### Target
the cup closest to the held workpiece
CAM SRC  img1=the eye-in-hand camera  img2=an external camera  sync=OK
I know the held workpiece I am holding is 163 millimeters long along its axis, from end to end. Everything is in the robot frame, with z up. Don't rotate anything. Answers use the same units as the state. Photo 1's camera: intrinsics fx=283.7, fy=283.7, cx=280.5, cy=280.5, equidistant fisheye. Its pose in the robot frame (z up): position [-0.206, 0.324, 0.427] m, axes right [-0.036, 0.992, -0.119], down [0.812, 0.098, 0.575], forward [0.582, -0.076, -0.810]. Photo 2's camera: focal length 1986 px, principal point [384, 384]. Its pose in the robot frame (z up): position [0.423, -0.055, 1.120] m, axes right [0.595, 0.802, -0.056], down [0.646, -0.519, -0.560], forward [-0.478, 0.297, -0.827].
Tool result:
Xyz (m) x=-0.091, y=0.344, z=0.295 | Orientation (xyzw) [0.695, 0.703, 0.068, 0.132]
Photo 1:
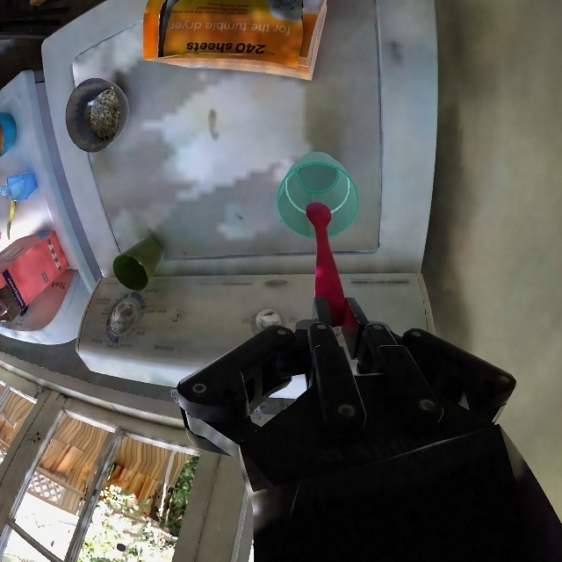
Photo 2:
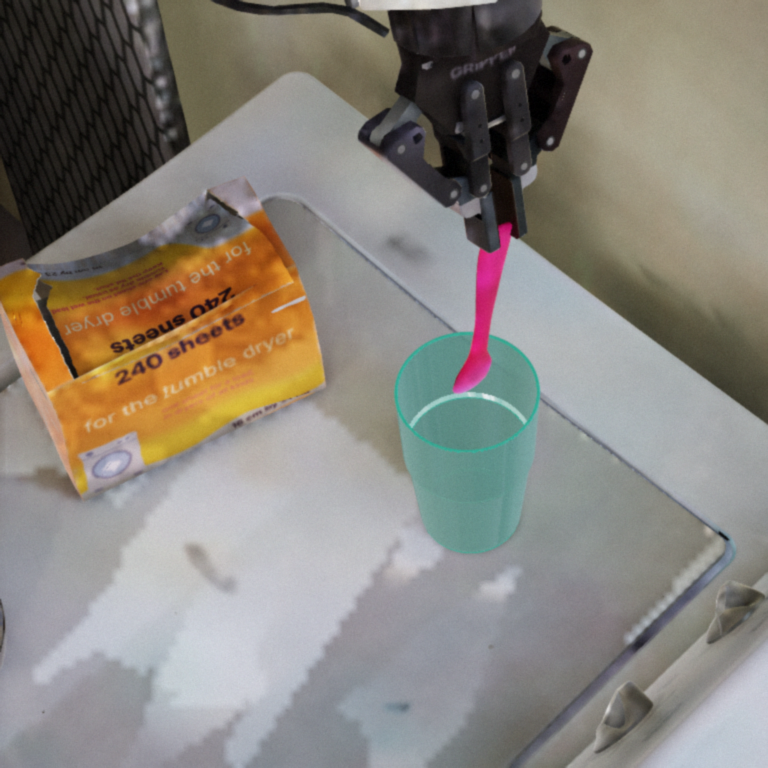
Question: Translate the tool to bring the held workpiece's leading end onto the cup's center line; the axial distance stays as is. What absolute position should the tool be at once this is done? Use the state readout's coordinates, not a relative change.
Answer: x=-0.091, y=0.344, z=0.295
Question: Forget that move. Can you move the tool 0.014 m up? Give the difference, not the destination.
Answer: x=0.000, y=0.000, z=0.014
